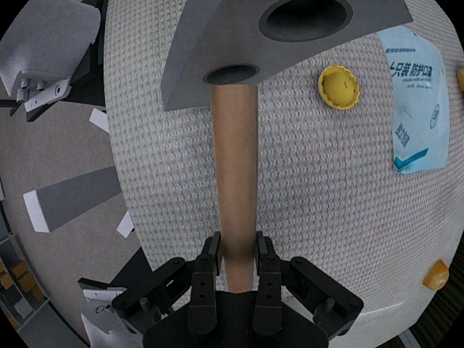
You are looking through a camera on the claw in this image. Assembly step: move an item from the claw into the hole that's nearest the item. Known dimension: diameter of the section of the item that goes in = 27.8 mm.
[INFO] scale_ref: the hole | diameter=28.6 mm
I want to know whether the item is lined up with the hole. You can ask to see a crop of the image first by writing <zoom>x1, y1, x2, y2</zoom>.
<zoom>130, 10, 350, 230</zoom>
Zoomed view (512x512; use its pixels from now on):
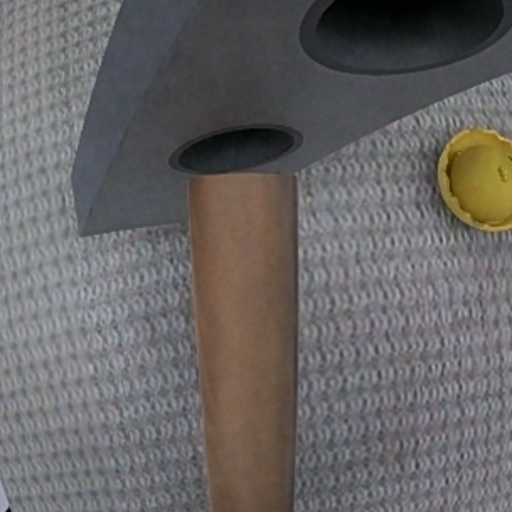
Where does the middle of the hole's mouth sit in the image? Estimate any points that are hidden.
x=236, y=151
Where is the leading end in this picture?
x=242, y=176
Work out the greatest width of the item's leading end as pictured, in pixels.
110
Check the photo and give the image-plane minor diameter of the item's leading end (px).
8
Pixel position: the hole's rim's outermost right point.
x=294, y=142
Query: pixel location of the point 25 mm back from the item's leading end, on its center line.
x=245, y=272
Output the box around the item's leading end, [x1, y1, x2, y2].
[186, 172, 297, 180]
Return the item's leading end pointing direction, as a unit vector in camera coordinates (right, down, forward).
[-0.04, -0.92, -0.40]
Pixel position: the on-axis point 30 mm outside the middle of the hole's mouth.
x=259, y=269
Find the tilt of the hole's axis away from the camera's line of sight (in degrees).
71
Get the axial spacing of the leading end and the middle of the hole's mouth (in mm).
5
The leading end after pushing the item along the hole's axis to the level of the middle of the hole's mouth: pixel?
x=238, y=157
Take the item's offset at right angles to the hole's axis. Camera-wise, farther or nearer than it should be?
Farther
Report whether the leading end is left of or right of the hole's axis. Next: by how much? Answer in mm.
0 mm
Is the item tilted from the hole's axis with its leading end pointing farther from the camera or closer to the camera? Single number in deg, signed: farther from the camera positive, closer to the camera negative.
-12
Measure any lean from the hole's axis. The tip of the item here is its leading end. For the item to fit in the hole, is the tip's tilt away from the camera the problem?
No
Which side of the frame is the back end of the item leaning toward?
Left
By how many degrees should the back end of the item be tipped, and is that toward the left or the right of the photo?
9°, toward the right.
